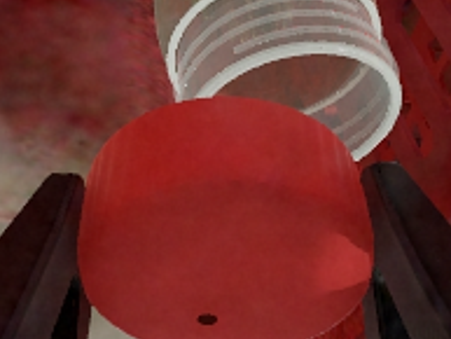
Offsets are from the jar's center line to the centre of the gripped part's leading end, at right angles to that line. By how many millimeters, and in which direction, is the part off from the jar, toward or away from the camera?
8 mm away from the camera
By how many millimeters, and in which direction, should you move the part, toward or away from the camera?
8 mm toward the camera
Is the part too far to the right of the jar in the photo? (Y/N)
N
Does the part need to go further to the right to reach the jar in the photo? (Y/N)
Y
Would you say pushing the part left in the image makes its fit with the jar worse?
Yes
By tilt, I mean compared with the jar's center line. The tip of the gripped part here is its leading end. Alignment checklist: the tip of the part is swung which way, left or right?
right
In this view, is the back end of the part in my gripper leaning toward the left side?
Yes
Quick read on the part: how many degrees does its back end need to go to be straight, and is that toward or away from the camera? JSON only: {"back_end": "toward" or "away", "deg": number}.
{"back_end": "away", "deg": 13}
